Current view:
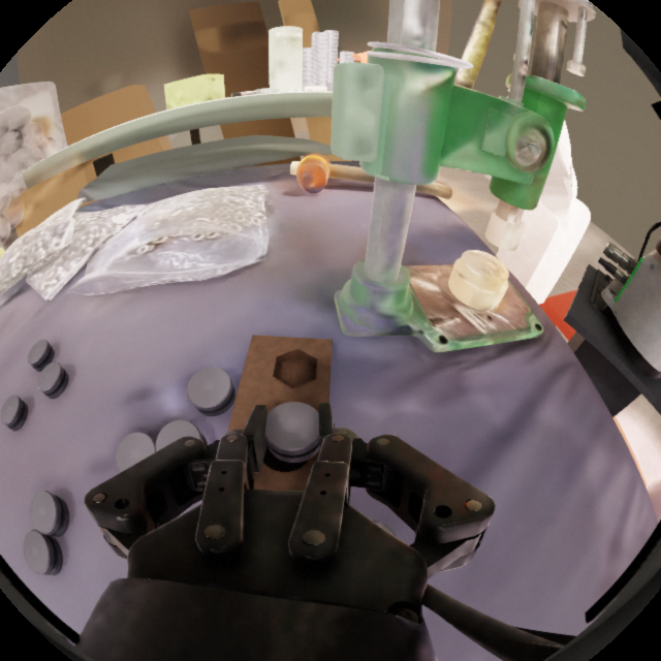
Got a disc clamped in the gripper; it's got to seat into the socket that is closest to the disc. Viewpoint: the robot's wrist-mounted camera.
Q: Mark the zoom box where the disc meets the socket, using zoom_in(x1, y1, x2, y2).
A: zoom_in(240, 380, 360, 500)
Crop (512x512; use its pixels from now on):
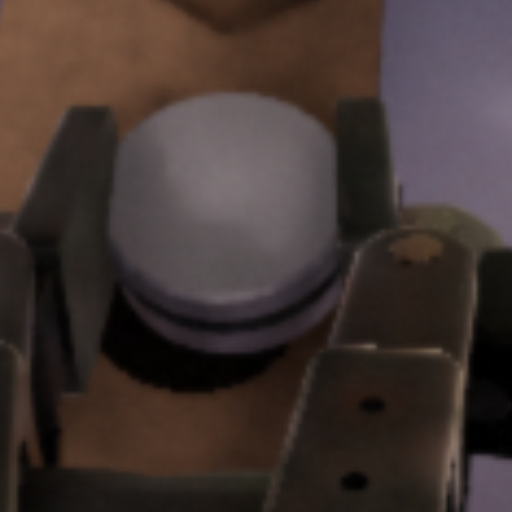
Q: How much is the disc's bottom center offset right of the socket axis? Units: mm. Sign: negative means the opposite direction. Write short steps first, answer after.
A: Bottom at x=234, y=252, socket at x=193, y=276
Gap along the axis ≈ 3.8 mm
Pushed straight in, it lands at x=236, y=261
Its miss has a component of 46.0 px right
Scale that way ≈ 6.94 px/mm
Offset = 46.0 / 6.94 = 6.6 mm
So: 6.6
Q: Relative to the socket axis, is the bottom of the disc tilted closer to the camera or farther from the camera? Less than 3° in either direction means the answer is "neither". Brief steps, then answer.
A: Bottom at x=234, y=252
10 mm back along its center line: x=228, y=213
If it were straight, that would be at x=229, y=226
The difference has a component of 13.4 px farther from the camera
At about 6.82 px/mm, that's 13.4 / 6.82 = 2.0 mm
Its top leans asin(2.0 / 10) = 12° that way, so its bottom points closer to the camera
So: closer
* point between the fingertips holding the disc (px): x=228, y=169
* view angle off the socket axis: 21°
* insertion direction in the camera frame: [-0.03, 0.67, 0.74]
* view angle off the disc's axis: 33°
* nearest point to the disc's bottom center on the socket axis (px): x=190, y=267
